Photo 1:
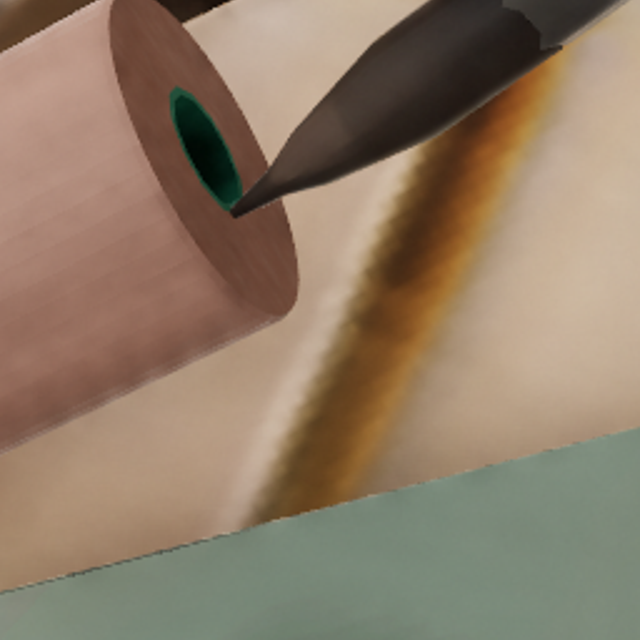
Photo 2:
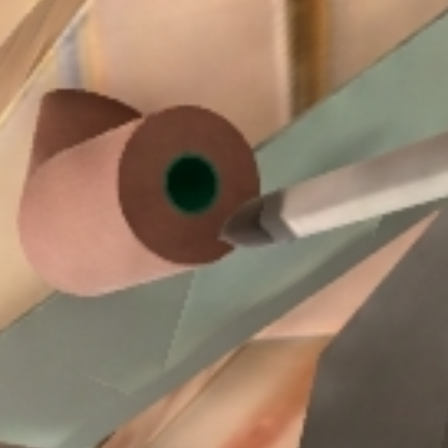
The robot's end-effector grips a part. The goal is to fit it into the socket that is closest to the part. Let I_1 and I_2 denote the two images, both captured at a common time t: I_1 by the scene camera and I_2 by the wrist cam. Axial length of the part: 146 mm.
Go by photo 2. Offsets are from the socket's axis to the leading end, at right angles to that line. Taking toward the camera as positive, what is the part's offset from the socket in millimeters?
-1 mm
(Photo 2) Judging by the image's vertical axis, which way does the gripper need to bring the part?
Up
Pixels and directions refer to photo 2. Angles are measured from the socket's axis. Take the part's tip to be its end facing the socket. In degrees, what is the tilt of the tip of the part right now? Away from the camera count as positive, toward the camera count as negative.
+10°
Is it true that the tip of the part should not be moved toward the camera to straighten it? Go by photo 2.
No
